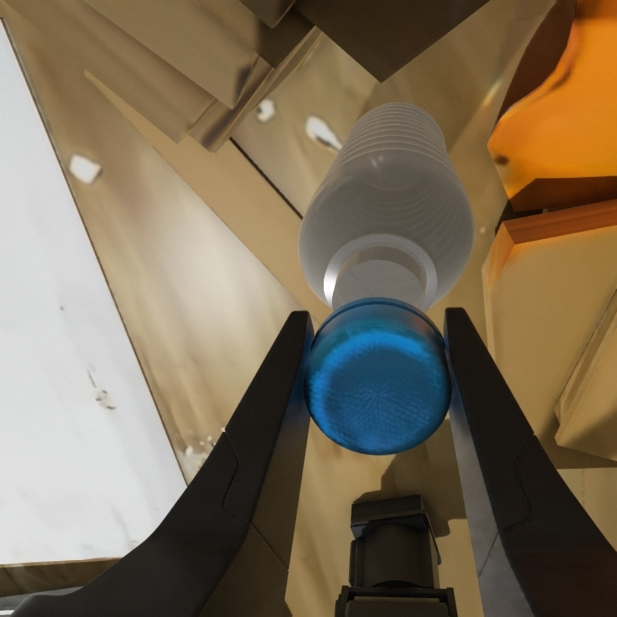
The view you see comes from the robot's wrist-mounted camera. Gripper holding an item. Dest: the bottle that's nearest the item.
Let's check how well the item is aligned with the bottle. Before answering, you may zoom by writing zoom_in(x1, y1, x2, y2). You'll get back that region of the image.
zoom_in(220, 230, 520, 530)
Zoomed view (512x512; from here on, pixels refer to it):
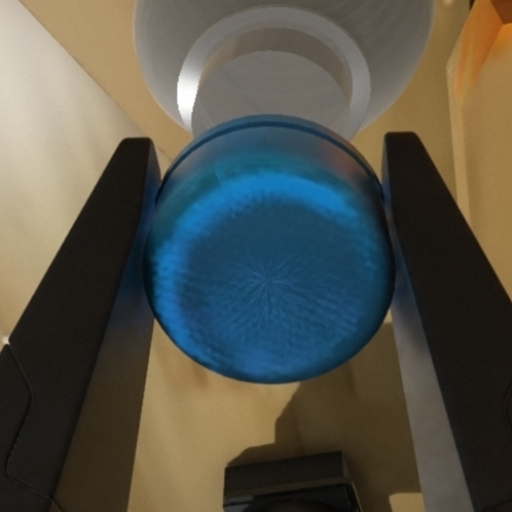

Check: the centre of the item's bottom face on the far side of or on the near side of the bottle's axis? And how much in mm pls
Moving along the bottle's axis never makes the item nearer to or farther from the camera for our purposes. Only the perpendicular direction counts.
near side, 2 mm

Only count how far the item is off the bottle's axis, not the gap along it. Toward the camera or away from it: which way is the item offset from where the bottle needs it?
Toward

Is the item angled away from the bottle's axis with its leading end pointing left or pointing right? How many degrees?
right, 1 deg

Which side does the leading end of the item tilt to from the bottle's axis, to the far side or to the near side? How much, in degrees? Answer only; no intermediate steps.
far side, 9 deg
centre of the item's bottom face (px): (269, 225)
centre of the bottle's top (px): (269, 122)
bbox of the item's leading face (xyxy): [153, 114, 388, 327]
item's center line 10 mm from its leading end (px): (268, 257)
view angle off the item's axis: 24 deg
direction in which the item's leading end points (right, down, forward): [0.12, -0.33, 0.94]

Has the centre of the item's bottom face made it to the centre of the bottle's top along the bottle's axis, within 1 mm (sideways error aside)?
no
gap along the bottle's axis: 34 mm
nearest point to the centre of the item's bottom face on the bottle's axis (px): (268, 236)
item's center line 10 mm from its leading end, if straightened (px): (269, 268)
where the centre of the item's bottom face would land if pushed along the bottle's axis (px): (270, 112)
